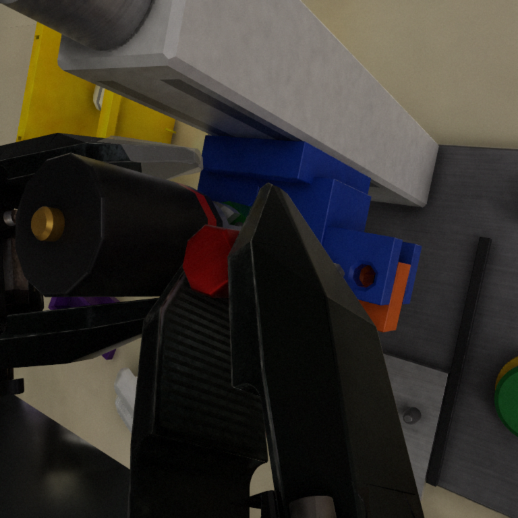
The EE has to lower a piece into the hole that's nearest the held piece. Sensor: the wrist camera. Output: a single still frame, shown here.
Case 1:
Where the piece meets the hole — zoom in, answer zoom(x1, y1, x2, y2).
zoom(300, 230, 400, 330)
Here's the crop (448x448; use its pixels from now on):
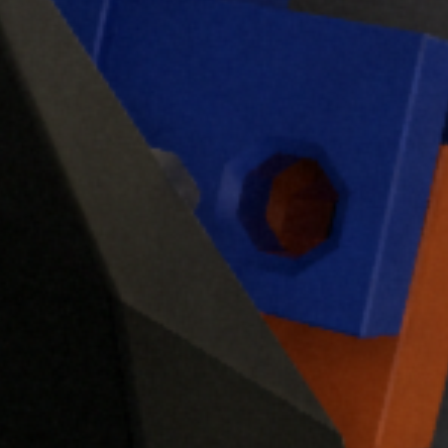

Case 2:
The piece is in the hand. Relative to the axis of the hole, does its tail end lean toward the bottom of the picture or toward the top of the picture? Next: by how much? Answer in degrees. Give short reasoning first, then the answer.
Leading end at (184, 195)
10 mm back along its center line: (115, 189)
If it were straight, that would be at (123, 189)
The difference has a component of 0.1 px toward the top of the picture
At about 14.91 px/mm, that's 0.1 / 14.91 = 0.0 mm
Its tail end leans asin(0.0 / 10) = 0° that way
So: 0°

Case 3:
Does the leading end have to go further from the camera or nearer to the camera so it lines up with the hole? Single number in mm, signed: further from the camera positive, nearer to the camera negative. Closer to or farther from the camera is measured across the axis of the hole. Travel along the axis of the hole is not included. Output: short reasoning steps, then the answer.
Leading end at (184, 195), hole at (281, 204)
Gap along the axis ≈ 7.4 mm
Pushed straight in, it lands at (225, 199)
Its miss has a component of 55.7 px further from the camera
Scale that way ≈ 12.92 px/mm
Offset = 55.7 / 12.92 = 4.3 mm
So: -4.3

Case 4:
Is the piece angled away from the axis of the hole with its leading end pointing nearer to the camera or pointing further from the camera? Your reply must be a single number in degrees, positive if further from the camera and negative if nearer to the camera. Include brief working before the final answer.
If it were straight, the piece would be seen about 24° from end-on
It's seen about 27° from end-on
Its tail end leans 27 - 24 = 3° further from the camera, so its leading end points nearer to the camera
So: -3
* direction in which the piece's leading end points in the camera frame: [0.60, 0.07, 0.80]
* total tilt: 3°
